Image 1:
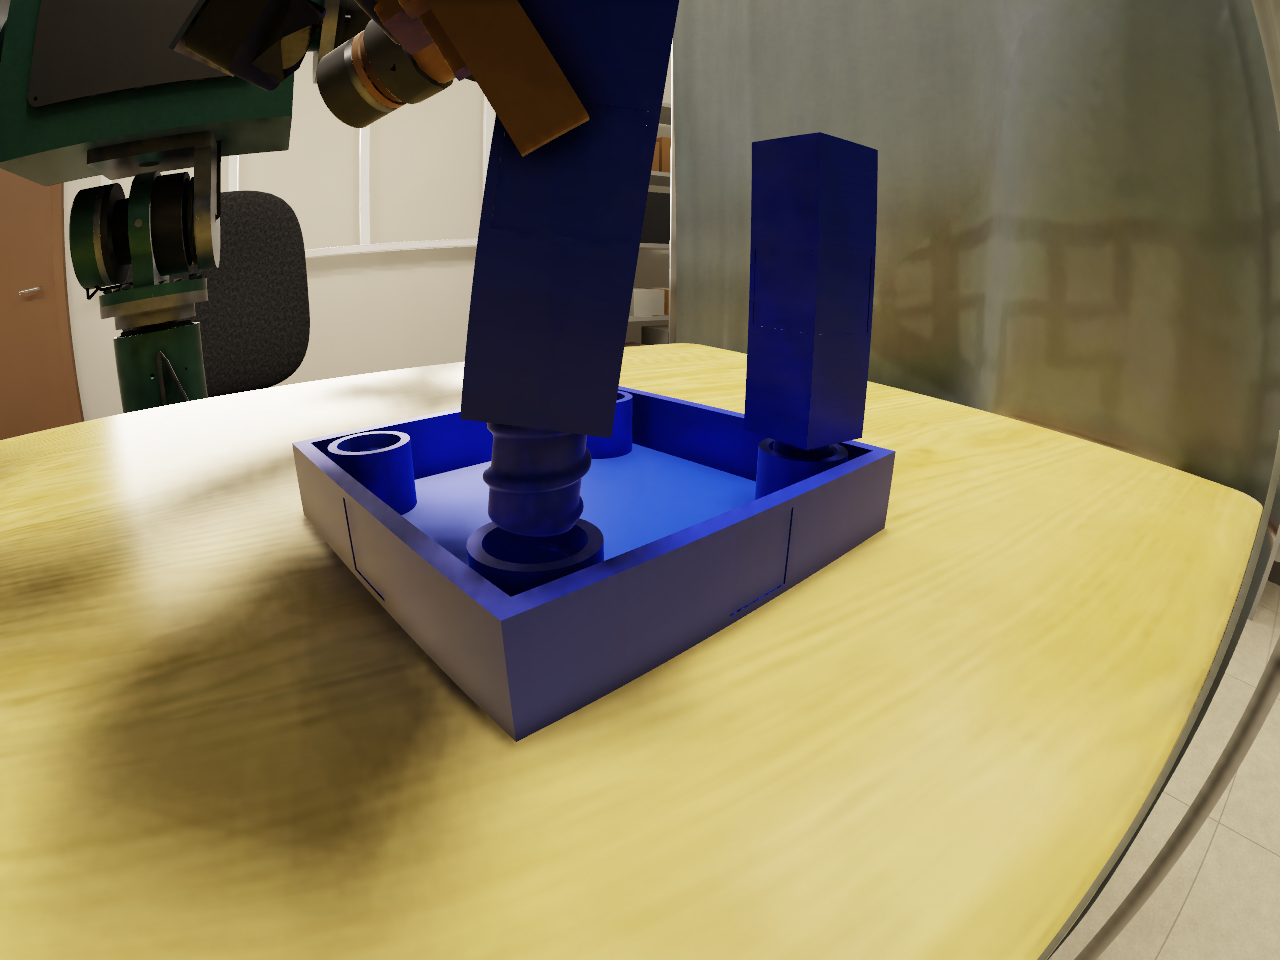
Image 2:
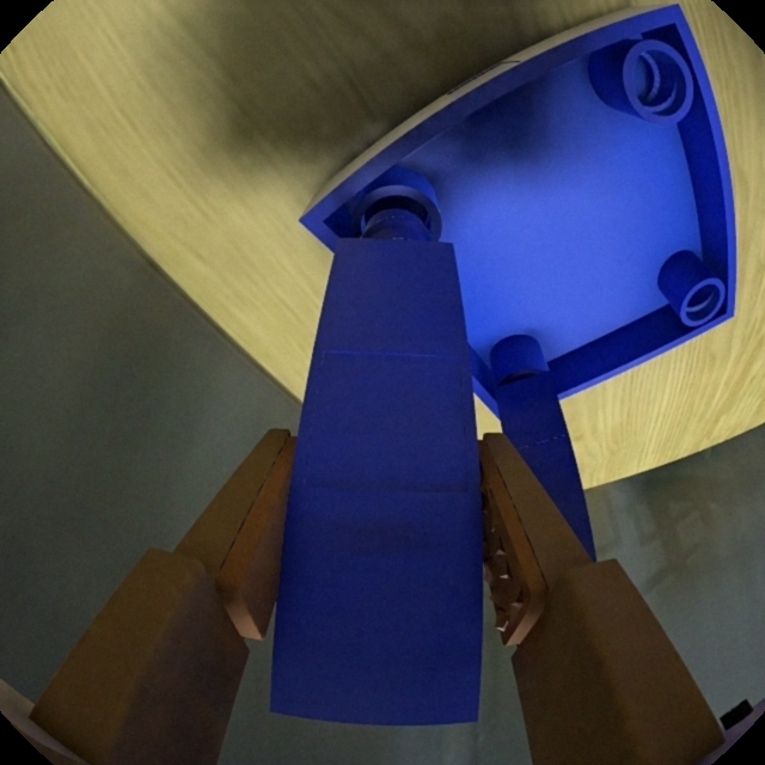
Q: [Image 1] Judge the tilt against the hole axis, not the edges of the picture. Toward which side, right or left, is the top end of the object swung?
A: right
